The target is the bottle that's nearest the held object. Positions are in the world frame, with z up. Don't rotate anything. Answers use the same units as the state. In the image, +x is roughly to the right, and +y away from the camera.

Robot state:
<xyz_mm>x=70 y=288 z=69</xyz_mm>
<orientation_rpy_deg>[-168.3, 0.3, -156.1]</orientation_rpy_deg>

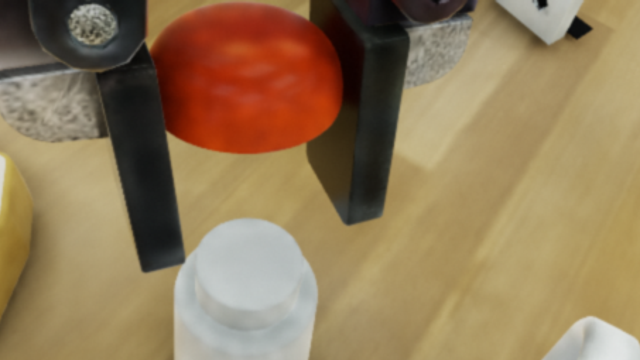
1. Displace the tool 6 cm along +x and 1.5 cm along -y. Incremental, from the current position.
x=60 y=-15 z=0
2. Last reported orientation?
[-168.3, 0.3, -156.1]
